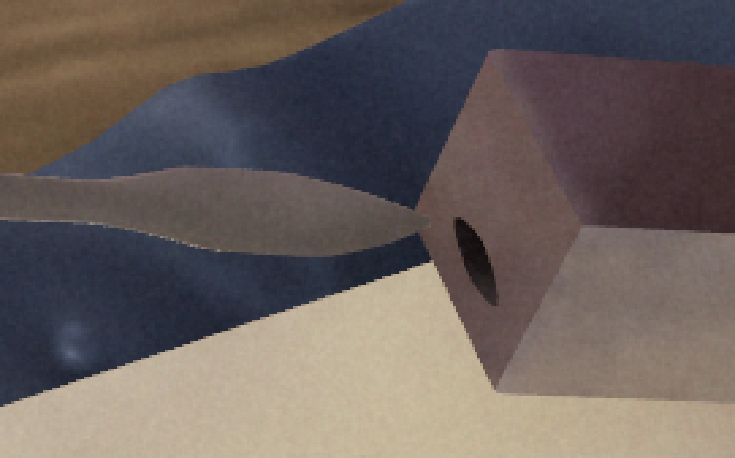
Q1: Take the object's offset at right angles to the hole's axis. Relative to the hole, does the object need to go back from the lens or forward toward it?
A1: Back from the lens, 9.1 mm.
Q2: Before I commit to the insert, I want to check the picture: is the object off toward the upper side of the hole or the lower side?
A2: It's off toward the upper side in the picture.
